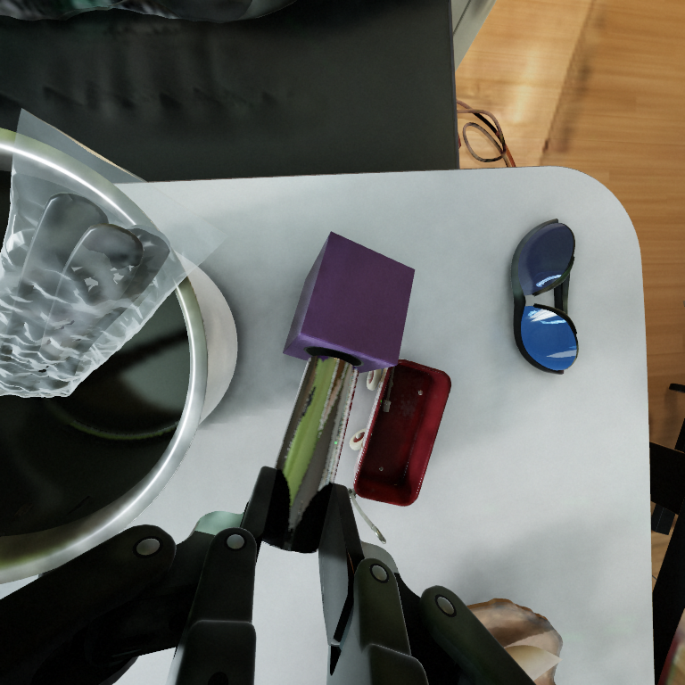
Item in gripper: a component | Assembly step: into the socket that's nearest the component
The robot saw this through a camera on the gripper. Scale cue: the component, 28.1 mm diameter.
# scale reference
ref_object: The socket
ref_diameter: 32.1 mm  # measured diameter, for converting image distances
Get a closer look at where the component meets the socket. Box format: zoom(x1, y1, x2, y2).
zoom(160, 230, 510, 580)
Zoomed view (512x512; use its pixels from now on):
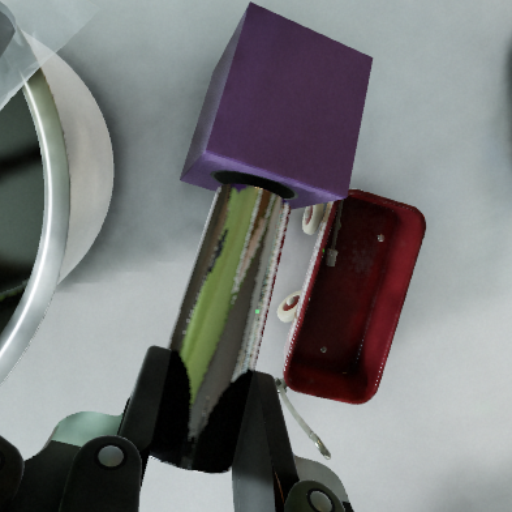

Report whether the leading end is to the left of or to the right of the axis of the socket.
right

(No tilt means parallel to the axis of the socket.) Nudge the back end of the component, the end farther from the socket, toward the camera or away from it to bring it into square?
Away from it

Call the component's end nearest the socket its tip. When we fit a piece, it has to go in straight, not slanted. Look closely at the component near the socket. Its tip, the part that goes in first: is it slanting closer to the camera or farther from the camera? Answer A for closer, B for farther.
B

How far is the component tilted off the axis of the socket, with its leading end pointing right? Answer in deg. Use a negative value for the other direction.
1

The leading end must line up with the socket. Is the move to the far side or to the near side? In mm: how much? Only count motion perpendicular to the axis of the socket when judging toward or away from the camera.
Unclear from this view: somewhere between 0 mm and 11 mm to the far side. A closer look or another angle would help.
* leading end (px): [253, 200]
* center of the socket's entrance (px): [254, 186]
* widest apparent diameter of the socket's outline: 83 px
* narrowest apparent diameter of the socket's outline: 18 px
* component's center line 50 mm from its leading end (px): [213, 347]
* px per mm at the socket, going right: 2.6
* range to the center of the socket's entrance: 15.3 cm
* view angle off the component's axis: 70°
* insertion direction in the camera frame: [0.23, -0.93, 0.28]
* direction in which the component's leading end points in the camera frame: [0.24, -0.87, 0.43]

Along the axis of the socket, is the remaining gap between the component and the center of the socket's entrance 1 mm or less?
no
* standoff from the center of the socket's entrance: 7 mm
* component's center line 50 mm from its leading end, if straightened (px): [216, 346]
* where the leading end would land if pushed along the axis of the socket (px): [258, 183]
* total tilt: 10°
